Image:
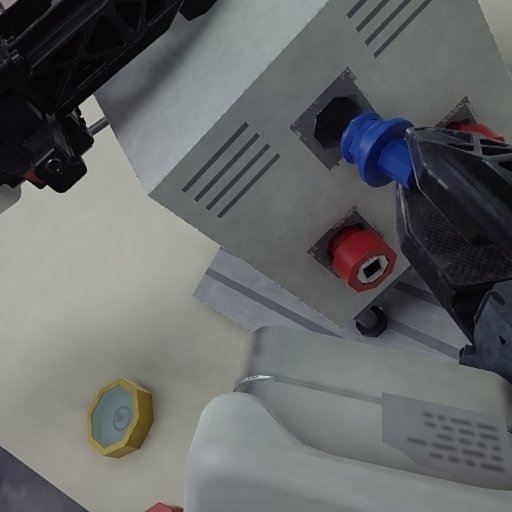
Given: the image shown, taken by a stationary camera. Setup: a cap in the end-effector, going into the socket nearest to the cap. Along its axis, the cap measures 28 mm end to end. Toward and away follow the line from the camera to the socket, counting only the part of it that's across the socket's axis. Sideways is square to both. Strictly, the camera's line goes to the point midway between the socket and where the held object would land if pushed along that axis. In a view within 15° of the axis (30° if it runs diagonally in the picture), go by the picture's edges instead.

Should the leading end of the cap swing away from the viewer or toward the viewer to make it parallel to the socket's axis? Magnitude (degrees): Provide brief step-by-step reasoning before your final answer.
Leading end at (357, 135)
20 mm back along its center line: (401, 161)
If it were straight, that would be at (392, 163)
The difference has a component of 7.1 px away from the viewer
At about 2.19 px/mm, that's 7.1 / 2.19 = 3.2 mm
Its back end leans asin(3.2 / 20) = 9° that way, so its leading end points toward the viewer
Final answer: away, 9°
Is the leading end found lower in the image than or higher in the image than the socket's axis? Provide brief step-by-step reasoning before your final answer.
Leading end at (357, 135), socket at (339, 124)
Gap along the axis ≈ 10.7 mm
Pushed straight in, it lands at (340, 121)
Its miss has a component of 2.2 px toward the top of the picture
Scale that way ≈ 3.01 px/mm
Offset = 2.2 / 3.01 = 0.7 mm
Final answer: higher
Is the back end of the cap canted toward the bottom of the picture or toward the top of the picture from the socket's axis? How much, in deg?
up, 6°
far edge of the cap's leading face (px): (368, 145)
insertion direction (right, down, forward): [-0.41, -0.58, 0.70]
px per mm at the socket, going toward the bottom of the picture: 3.0
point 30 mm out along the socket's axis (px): (389, 164)
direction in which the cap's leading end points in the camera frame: [-0.58, -0.54, 0.61]
